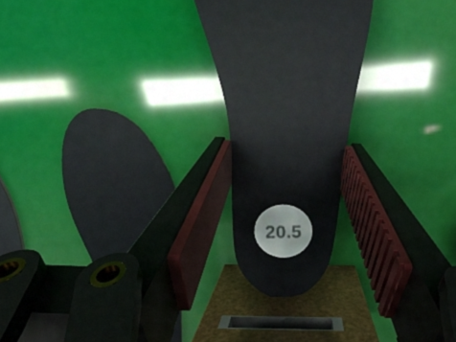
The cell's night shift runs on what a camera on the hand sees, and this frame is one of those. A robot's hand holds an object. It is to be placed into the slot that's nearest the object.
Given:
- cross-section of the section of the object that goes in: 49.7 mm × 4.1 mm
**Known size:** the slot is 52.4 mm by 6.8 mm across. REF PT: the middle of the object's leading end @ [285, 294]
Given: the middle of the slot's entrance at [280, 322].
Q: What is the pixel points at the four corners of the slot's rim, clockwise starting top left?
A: [231, 316], [331, 318], [333, 329], [227, 327]
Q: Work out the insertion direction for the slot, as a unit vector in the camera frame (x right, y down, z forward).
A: [0.03, 0.96, 0.27]
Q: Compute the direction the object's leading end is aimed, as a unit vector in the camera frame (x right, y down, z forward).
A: [0.04, 0.96, 0.27]
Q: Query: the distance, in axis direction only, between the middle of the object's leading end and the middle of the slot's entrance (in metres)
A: 0.0036
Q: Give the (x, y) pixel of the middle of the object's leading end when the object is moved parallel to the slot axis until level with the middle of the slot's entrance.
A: [285, 299]
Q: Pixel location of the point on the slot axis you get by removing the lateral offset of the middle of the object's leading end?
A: [280, 317]
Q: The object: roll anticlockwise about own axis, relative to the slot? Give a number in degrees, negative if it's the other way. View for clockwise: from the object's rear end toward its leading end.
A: +3
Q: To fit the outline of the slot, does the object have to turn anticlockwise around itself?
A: no
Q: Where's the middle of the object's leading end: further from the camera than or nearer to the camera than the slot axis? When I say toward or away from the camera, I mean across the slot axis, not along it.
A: further
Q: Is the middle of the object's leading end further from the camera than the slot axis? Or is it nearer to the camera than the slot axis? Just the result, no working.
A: further
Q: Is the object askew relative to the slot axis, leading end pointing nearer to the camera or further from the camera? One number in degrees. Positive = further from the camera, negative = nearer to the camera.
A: 0
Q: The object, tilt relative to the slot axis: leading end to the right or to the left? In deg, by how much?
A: 1° right
